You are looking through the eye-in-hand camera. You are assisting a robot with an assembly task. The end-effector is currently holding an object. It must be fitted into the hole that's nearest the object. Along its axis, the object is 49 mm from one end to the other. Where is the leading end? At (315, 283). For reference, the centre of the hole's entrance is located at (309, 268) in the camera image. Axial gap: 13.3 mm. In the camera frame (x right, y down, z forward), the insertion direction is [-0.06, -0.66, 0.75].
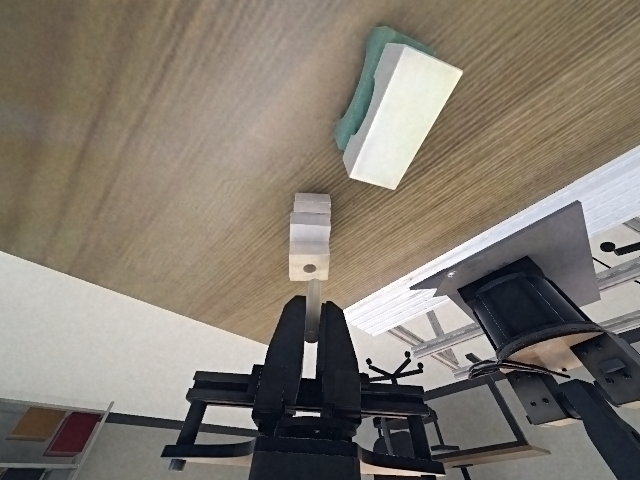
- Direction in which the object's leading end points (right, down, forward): [0.02, -0.41, 0.91]
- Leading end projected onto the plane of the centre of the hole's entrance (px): (314, 269)
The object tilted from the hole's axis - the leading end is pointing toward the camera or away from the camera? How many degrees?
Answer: Away, 17.2°
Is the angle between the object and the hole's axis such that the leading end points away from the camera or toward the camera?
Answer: Away
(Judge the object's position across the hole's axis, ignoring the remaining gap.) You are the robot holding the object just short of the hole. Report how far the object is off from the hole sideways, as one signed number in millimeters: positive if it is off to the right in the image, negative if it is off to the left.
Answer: +3.4 mm
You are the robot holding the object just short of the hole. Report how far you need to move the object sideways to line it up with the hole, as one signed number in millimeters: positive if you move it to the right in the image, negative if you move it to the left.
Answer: -3.4 mm
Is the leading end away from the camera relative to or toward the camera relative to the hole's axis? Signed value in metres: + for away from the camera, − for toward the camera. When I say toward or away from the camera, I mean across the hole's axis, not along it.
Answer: +0.0010
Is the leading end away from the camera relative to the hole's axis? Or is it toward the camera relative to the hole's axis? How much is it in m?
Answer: Away, 0.0010 m
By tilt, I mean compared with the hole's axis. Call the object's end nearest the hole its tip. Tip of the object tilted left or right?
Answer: Right
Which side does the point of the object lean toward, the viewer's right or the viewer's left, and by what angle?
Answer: The viewer's right, 4.3°
